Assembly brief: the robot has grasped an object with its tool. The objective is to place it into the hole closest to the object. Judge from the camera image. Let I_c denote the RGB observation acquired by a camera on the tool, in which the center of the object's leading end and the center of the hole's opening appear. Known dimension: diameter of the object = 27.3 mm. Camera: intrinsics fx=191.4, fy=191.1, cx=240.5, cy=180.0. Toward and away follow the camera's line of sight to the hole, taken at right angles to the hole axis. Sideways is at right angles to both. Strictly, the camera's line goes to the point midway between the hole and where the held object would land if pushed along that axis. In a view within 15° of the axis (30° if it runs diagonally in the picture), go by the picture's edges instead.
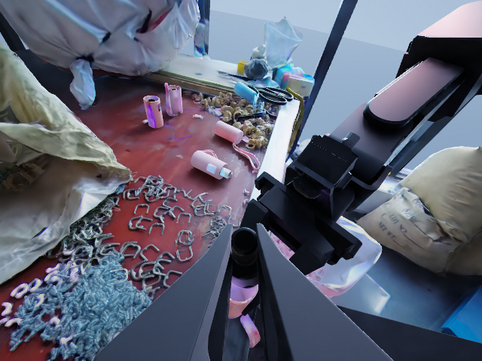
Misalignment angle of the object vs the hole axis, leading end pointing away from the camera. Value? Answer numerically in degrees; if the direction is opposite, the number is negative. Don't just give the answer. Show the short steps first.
Leading end at (245, 267)
50 mm back along its center line: (244, 242)
If it were straight, that would be at (260, 232)
The difference has a component of 14.5 px toward the camera
At about 1.68 px/mm, that's 14.5 / 1.68 = 8.6 mm
Its top leans asin(8.6 / 50) = 10° that way, so its leading end points away from the camera
=> 10
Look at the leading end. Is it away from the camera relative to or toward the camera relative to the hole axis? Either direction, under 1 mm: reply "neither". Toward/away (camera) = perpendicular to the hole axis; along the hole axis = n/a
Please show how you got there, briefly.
Leading end at (245, 267), hole at (239, 281)
Gap along the axis ≈ 24.4 mm
Pushed straight in, it lands at (240, 279)
Its miss has a component of 2.7 px away from the camera
Scale that way ≈ 1.3 px/mm
Offset = 2.7 / 1.3 = 2.1 mm
=> Away
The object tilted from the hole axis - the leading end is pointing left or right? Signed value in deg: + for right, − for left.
6
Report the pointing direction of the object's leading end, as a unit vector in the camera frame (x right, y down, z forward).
[0.03, 0.62, 0.78]
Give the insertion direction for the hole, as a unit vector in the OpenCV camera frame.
[-0.14, 0.70, 0.70]
